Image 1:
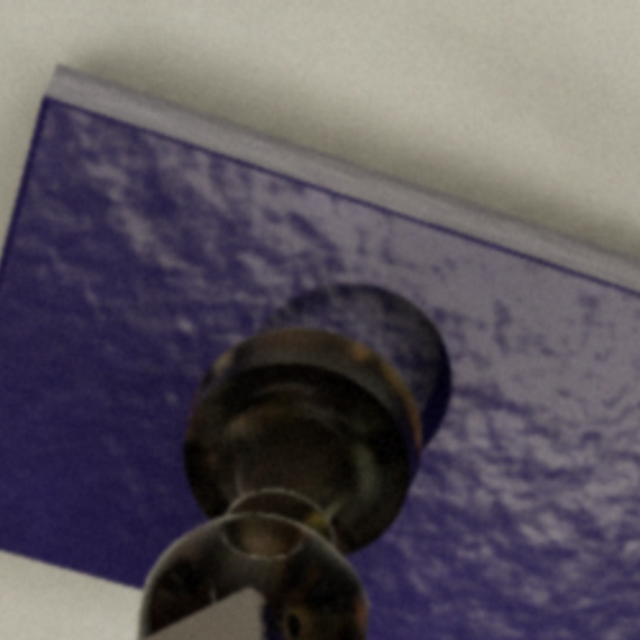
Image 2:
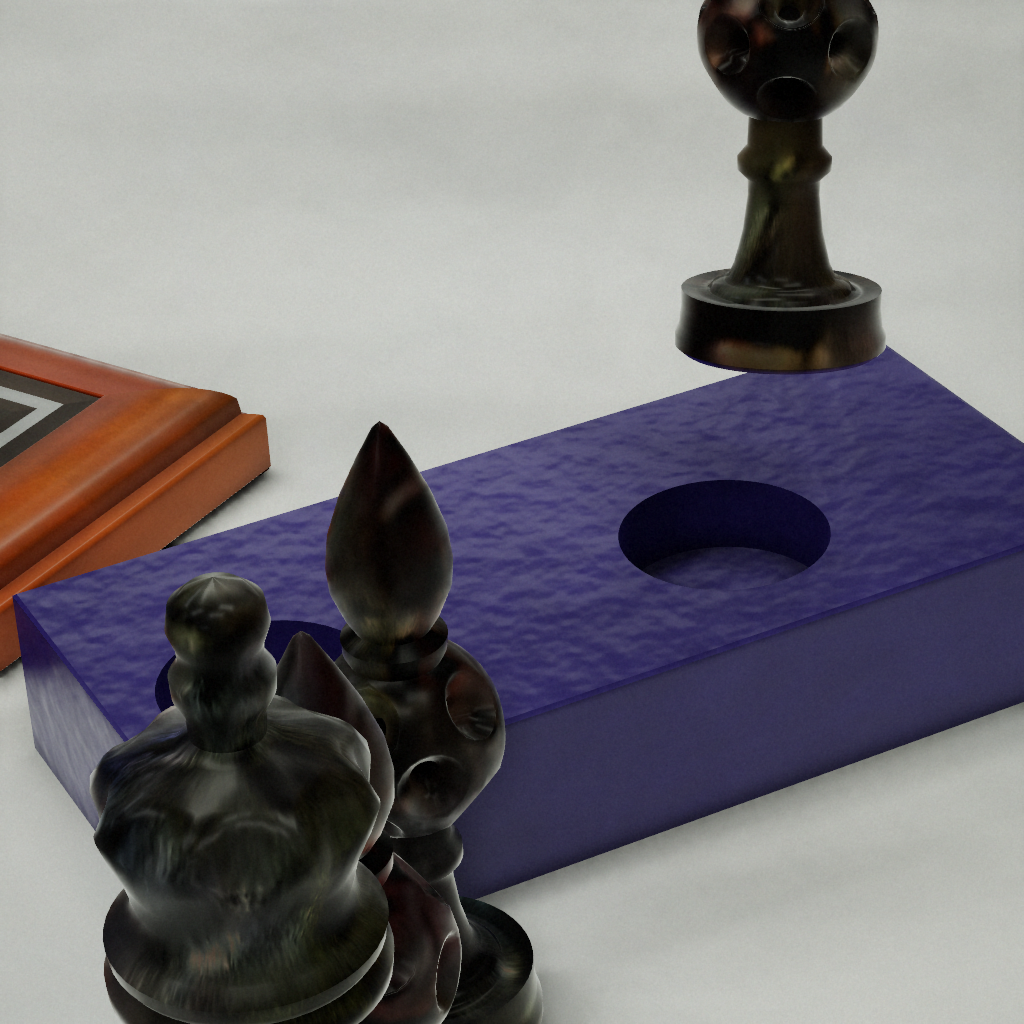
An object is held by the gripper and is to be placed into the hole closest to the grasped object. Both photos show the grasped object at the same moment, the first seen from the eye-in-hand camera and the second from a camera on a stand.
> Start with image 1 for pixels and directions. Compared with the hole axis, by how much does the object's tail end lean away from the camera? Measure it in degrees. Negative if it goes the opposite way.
4

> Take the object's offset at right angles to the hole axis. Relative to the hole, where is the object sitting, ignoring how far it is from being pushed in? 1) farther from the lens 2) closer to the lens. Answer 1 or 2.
2

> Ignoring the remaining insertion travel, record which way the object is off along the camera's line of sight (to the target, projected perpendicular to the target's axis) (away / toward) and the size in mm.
Toward, 6.1 mm

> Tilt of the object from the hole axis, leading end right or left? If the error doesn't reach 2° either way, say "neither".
Right

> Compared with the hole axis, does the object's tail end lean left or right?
Left

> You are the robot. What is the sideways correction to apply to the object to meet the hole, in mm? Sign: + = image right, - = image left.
+6.5 mm

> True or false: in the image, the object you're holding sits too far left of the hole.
True
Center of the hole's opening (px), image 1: (345, 387)
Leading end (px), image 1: (306, 430)
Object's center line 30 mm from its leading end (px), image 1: (268, 555)
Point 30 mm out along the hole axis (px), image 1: (365, 466)
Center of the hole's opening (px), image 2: (724, 533)
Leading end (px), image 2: (779, 351)
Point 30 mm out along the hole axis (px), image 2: (720, 353)
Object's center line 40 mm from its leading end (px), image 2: (788, 73)
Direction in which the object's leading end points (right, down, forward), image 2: [-0.01, 0.95, 0.30]
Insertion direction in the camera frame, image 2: [0.05, 0.86, 0.51]
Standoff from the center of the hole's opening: 28.7 mm
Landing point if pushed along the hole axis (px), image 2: (781, 522)
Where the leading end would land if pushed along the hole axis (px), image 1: (293, 358)

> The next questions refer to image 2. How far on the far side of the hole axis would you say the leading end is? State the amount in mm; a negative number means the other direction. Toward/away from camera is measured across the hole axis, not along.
2.9

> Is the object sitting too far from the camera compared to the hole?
Yes
